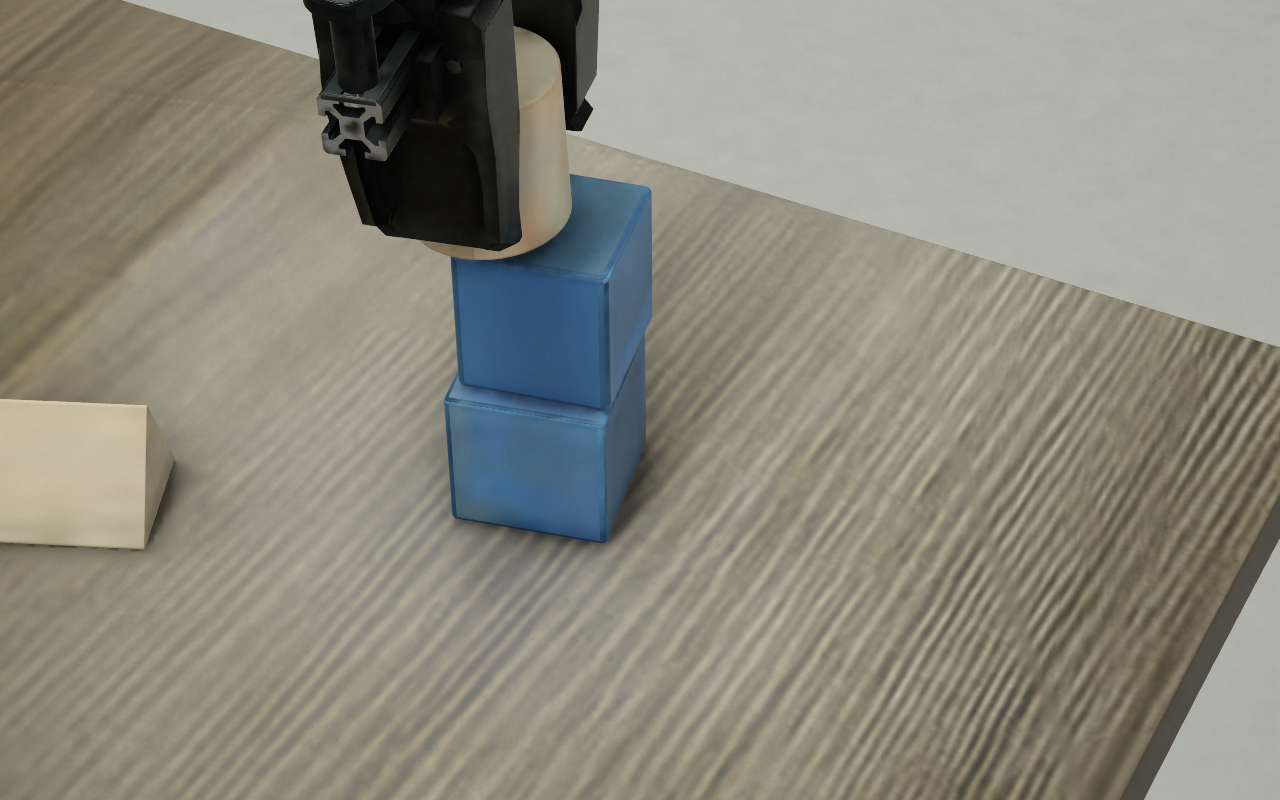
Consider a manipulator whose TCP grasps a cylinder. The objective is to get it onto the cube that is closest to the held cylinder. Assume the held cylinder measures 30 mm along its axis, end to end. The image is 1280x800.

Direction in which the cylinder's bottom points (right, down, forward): [0.05, 0.76, 0.64]
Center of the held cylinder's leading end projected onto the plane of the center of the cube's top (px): (490, 220)
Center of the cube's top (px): (552, 218)
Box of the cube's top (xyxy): [446, 159, 654, 281]
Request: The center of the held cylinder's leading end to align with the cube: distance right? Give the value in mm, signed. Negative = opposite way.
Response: 11
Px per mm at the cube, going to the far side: 3.3
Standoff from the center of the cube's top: 2 mm
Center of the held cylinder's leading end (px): (489, 211)
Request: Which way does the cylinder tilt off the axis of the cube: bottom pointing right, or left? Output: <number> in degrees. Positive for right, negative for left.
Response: 2
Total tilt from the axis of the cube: 2°
